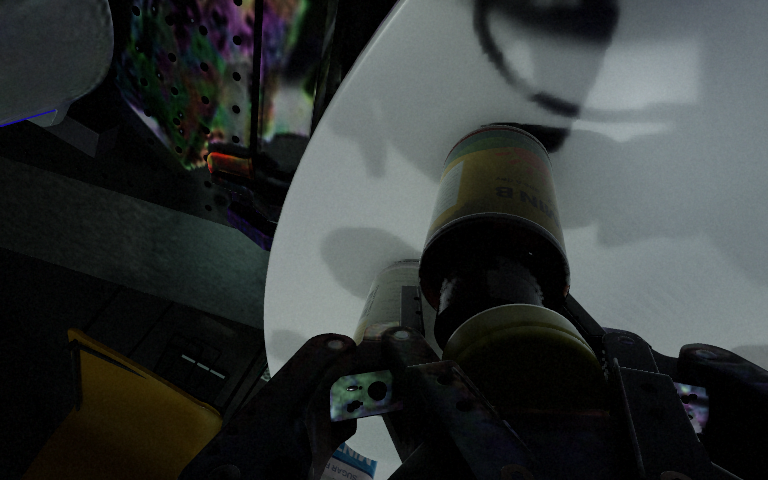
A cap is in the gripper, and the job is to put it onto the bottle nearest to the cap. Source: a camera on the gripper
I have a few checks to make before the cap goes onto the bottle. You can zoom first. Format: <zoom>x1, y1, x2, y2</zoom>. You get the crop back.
<zoom>310, 170, 620, 480</zoom>
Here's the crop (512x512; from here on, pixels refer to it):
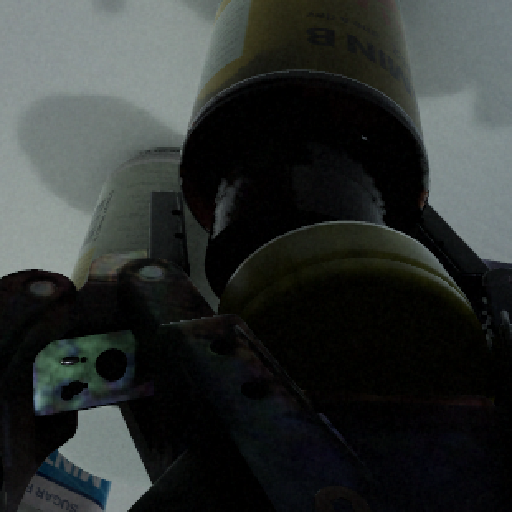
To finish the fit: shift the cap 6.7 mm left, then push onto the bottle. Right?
No. Swing the cap's back end 12.1 degrees left and 12.5 degrees farther from the camera, pivoting on its leading end. Then make that move, and push it straight on.
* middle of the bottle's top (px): [294, 276]
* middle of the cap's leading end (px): [334, 321]
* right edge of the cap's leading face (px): [455, 316]
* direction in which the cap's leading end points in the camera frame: [0.04, -0.39, 0.92]
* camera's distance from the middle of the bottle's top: 13.4 cm
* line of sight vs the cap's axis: 41.0 degrees
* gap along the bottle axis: 8.1 mm
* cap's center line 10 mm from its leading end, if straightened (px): [334, 373]
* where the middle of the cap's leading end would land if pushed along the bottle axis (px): [333, 284]
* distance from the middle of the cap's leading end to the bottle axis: 6.9 mm
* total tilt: 17.3 degrees
